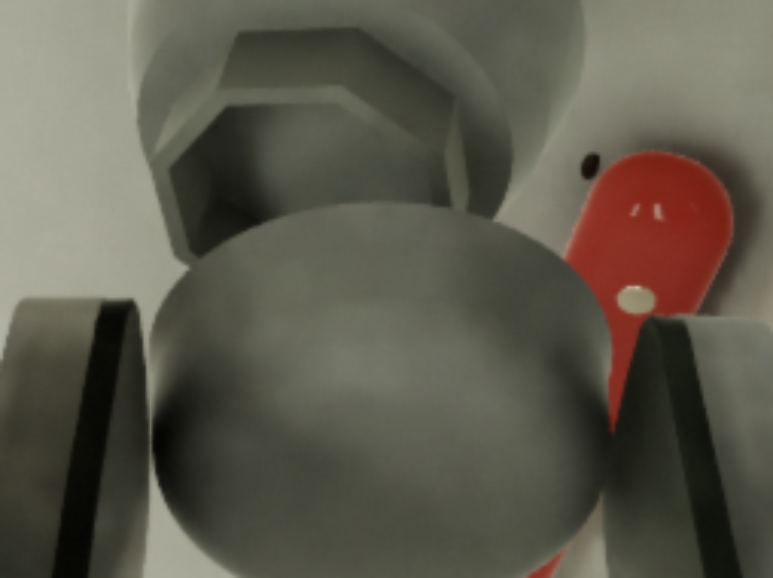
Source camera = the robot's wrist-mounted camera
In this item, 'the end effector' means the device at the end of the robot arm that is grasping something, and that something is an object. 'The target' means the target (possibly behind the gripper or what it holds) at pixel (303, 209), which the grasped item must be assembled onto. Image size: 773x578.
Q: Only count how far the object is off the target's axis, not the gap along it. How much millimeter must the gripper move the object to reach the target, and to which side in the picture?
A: 7.6 mm to the left
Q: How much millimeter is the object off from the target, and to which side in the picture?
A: 7.6 mm to the right
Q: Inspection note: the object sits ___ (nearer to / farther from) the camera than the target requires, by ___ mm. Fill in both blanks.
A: Nearer to, 3.2 mm
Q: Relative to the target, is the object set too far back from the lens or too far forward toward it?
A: Too far forward toward the lens, 3.2 mm.
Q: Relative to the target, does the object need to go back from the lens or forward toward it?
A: Back from the lens, 3.2 mm.
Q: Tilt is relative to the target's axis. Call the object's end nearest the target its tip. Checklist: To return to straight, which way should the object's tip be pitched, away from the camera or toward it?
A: The tip should be pitched 2.9° away from the camera.
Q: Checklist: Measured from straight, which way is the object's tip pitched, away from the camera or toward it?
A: The tip is pitched 2.9° toward the camera.
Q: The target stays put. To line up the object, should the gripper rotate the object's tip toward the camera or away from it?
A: Rotate the tip 2.9° away from the camera.
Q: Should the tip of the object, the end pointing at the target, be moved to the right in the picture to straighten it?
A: Yes
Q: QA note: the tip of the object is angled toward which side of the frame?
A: Left
